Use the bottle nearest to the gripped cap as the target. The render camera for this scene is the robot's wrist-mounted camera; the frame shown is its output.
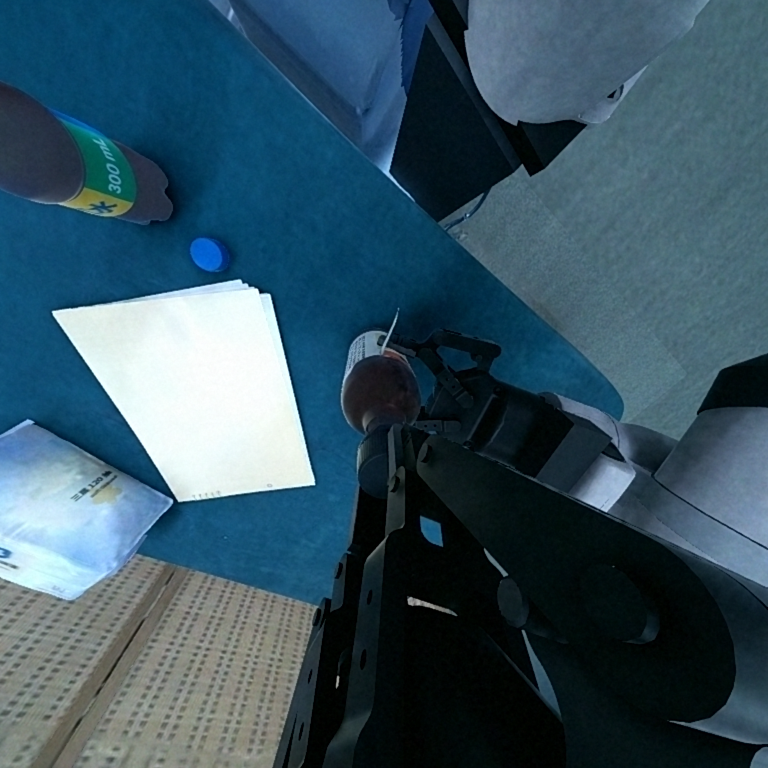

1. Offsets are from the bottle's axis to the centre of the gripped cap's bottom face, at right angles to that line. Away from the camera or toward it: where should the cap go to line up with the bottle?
Away from it
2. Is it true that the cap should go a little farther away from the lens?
Yes
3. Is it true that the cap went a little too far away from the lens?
No
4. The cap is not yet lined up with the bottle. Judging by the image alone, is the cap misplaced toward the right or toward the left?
Toward the left
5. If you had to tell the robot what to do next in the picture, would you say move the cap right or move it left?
I'd say move it right.
